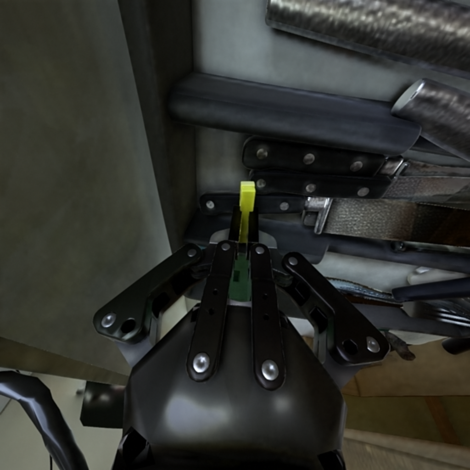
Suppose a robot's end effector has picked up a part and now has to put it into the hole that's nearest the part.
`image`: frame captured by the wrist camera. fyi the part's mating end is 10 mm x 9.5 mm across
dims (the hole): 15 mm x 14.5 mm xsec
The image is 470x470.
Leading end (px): (243, 238)
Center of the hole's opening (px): (234, 275)
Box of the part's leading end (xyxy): [238, 234, 249, 243]
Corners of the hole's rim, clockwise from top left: (228, 269), (240, 270), (240, 281), (227, 280)
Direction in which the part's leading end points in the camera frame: [-0.02, 0.65, 0.76]
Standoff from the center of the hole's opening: 67 mm
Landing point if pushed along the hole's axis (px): (234, 276)

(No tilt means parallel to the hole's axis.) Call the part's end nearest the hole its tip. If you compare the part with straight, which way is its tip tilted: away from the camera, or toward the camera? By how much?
Away from the camera, 4 degrees

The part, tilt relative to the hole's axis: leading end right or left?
Right

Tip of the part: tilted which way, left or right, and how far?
6° to the right

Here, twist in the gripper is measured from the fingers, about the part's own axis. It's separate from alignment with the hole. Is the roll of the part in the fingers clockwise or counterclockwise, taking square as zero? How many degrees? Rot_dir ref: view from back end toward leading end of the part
Can't tell exactly from this view: probably between 9 deg clockwise and 23 deg counterclockwise. A closer look or another angle would help.

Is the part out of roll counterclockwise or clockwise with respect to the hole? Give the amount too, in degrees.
Hard to tell from this view: probably between 4 deg clockwise and 28 deg counterclockwise. A closer look or another angle would help.
